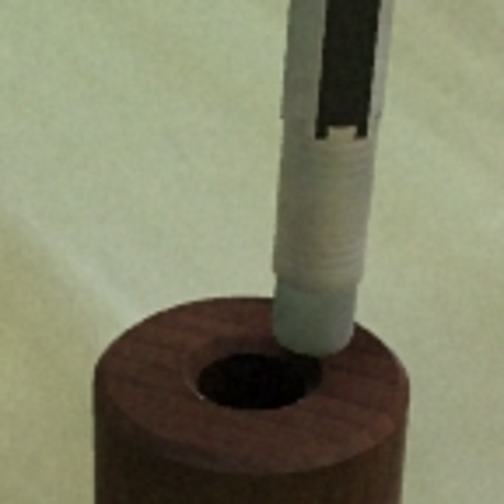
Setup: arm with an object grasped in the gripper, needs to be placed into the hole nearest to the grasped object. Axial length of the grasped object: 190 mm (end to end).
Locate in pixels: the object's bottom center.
x=311, y=338
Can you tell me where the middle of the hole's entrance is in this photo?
x=252, y=371
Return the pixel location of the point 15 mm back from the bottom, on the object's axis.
x=326, y=175
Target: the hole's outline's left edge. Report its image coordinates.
x=189, y=368
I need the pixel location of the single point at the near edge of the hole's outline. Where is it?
x=250, y=406
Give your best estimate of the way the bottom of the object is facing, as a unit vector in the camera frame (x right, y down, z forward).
[-0.08, 0.85, 0.53]
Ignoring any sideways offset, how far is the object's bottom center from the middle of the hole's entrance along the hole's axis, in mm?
3 mm
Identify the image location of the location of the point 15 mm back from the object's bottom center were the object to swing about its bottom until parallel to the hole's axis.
x=320, y=174
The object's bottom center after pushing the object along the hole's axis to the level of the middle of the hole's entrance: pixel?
x=310, y=366
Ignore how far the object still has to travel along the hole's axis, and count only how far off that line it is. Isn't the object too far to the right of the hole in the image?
Yes
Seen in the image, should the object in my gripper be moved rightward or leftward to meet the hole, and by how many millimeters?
Leftward, 5 mm
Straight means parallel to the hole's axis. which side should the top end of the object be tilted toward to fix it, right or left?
left
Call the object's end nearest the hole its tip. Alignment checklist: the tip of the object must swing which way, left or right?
right
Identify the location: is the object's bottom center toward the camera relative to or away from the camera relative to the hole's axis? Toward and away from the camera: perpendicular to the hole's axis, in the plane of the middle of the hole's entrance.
Away
